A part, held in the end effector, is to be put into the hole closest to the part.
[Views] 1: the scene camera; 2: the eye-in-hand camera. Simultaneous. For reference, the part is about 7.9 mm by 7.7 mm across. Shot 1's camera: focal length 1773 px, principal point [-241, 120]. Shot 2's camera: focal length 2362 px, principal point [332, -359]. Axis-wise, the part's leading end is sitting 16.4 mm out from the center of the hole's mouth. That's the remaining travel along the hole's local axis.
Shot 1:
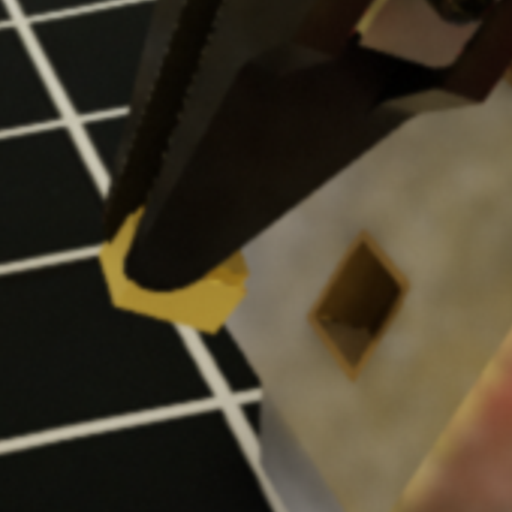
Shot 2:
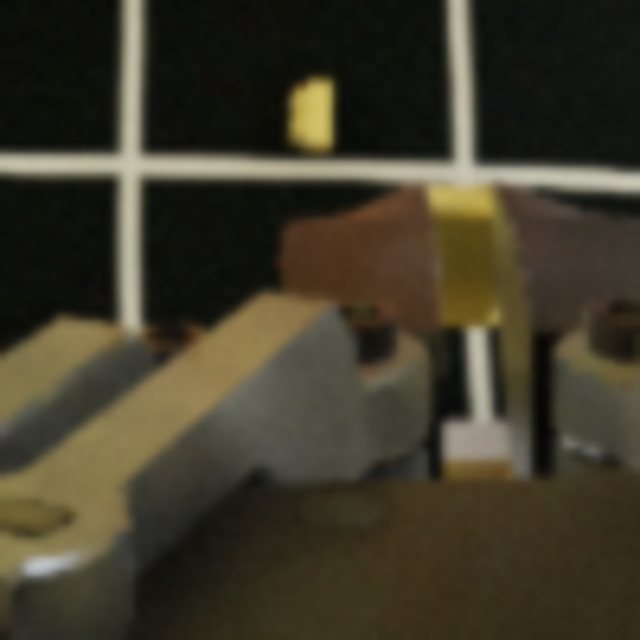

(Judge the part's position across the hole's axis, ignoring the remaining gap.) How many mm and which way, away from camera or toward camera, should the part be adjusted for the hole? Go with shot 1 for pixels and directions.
1.0 mm away from the camera.
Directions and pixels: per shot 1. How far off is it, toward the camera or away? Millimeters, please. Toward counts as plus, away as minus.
+1.0 mm
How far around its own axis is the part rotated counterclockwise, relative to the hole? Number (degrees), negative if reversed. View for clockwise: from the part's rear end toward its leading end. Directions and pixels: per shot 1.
-11
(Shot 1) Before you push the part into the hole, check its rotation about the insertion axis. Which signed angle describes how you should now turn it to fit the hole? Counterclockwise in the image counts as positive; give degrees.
+11°
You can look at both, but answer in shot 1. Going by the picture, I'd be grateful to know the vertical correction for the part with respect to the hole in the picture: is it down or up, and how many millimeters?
Up, 1.5 mm
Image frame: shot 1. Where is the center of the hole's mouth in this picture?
[357, 303]
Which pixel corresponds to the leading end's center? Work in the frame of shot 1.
[224, 281]
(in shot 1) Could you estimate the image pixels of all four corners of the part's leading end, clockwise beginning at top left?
[235, 228], [256, 280], [213, 334], [194, 281]
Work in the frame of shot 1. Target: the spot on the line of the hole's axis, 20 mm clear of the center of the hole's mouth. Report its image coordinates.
[193, 256]
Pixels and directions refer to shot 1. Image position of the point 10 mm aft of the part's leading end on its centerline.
[139, 256]
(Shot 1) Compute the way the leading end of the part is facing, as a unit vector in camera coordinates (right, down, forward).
[0.92, 0.27, 0.28]
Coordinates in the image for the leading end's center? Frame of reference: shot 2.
[456, 316]
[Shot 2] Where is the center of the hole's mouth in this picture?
[468, 484]
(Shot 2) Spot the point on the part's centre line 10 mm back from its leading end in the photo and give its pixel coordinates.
[459, 215]
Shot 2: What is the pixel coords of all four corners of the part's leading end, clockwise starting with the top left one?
[419, 299], [497, 304], [494, 333], [413, 328]
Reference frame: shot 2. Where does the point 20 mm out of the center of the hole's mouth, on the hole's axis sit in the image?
[474, 282]
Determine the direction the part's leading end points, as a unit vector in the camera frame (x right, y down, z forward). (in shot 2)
[-0.03, 1.00, 0.07]
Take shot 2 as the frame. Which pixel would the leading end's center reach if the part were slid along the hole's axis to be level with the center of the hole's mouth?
[451, 480]
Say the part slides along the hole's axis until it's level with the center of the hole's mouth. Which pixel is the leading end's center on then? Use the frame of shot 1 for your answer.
[359, 319]
